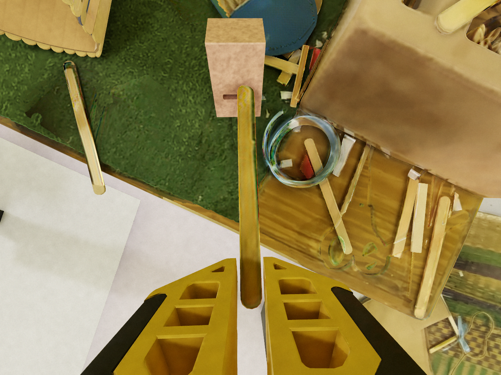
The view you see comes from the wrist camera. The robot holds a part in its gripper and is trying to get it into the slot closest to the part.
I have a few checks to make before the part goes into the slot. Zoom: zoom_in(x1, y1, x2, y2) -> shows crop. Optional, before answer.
zoom_in(180, 40, 300, 160)
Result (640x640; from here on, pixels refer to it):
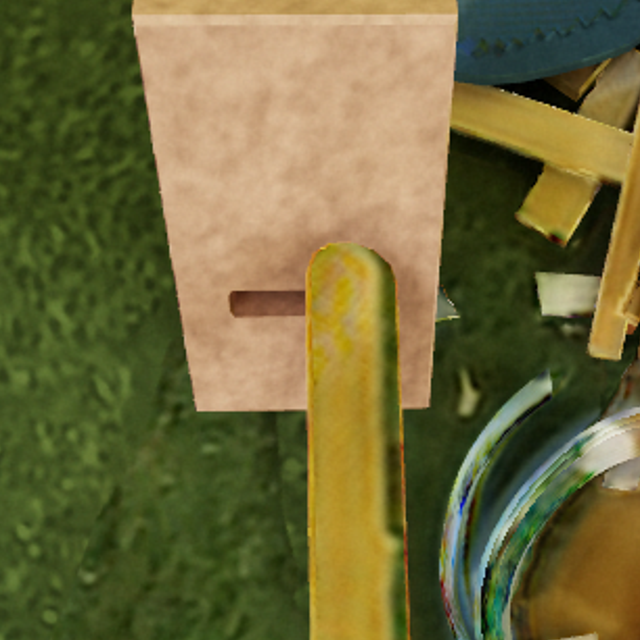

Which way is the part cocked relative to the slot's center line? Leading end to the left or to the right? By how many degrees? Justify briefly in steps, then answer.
Leading end at (350,245)
30 mm back along its center line: (357,503)
If it were straight, that would be at (359,451)
The difference has a component of 0.2 px to the left
At about 10.4 px/mm, that's 0.2 / 10.4 = 0.0 mm
Its tail end leans asin(0.0 / 30) = 0° that way
Final answer: 0°

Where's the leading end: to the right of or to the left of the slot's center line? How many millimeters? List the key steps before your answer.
Leading end at (350,245), slot at (279,303)
Gap along the axis ≈ 2.8 mm
Pushed straight in, it lands at (349,228)
Its miss has a component of 71.8 px to the right
Scale that way ≈ 9.08 px/mm
Offset = 71.8 / 9.08 = 7.9 mm
Final answer: 7.9 mm right

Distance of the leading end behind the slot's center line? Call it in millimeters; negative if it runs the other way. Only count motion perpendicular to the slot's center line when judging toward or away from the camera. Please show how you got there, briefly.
Leading end at (350,245), slot at (279,303)
Gap along the axis ≈ 2.8 mm
Pushed straight in, it lands at (349,228)
Its miss has a component of 75.0 px toward the viewer
Scale that way ≈ 8.04 px/mm
Offset = 75.0 / 8.04 = 9.3 mm
Final answer: -9.3

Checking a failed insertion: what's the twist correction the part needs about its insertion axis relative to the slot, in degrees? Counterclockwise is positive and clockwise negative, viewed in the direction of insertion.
12°

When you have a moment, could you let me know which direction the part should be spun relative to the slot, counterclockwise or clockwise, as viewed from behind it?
Counterclockwise

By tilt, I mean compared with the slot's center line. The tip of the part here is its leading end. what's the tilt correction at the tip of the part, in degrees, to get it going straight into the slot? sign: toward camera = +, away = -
-16°
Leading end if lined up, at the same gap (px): (279,319)
